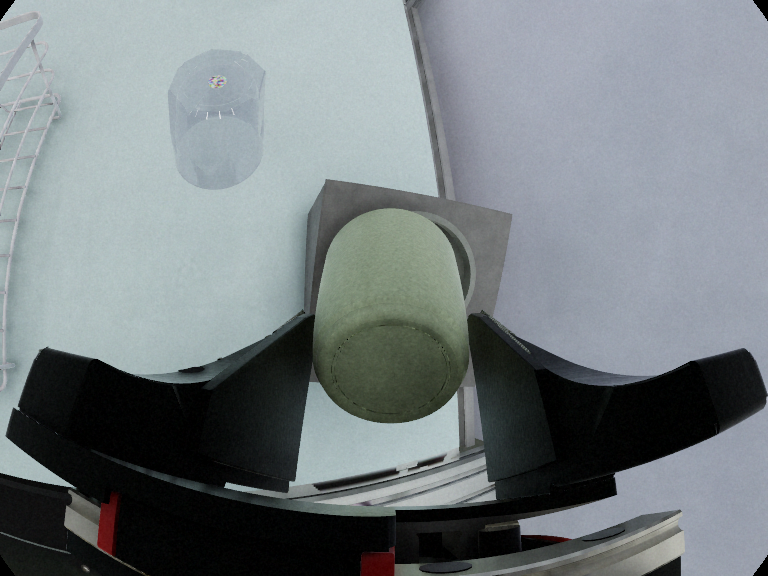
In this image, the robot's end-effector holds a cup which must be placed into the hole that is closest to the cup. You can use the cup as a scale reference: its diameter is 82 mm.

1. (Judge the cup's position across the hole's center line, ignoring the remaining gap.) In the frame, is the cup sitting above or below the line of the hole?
Above

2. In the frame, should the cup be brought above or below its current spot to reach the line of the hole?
Below

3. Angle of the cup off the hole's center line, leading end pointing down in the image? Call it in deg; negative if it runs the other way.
-11

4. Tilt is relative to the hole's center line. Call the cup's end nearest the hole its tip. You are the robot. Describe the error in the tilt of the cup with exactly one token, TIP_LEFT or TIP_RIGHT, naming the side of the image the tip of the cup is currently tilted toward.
TIP_RIGHT
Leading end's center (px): (390, 273)
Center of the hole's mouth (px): (414, 279)
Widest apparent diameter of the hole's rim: 122 px
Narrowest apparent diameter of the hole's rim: 115 px
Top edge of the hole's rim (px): (415, 217)
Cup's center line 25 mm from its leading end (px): (390, 291)
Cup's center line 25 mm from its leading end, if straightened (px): (400, 282)
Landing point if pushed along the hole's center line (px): (386, 270)
